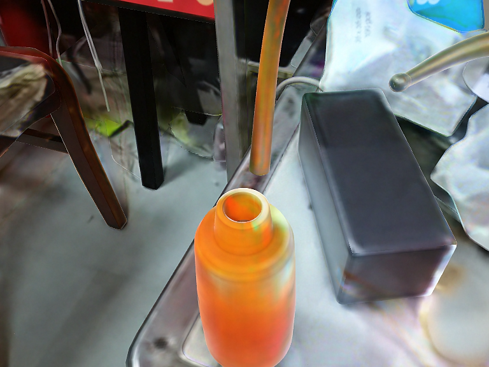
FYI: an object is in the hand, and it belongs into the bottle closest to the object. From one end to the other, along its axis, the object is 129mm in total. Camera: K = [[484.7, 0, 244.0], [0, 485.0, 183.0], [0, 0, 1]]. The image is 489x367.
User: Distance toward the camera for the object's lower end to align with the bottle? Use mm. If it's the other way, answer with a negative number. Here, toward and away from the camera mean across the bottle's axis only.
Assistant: -7.3
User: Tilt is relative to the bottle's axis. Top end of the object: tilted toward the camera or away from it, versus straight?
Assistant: Away
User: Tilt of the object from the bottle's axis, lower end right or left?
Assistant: left
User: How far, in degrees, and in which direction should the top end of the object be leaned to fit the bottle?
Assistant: 9° to the left
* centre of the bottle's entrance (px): (242, 206)
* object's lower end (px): (258, 172)
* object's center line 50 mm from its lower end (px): (285, 16)
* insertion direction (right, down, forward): [0.03, 0.69, 0.72]
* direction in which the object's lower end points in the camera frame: [-0.13, 0.83, 0.54]
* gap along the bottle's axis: 25.3 mm
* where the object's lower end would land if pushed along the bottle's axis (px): (259, 221)
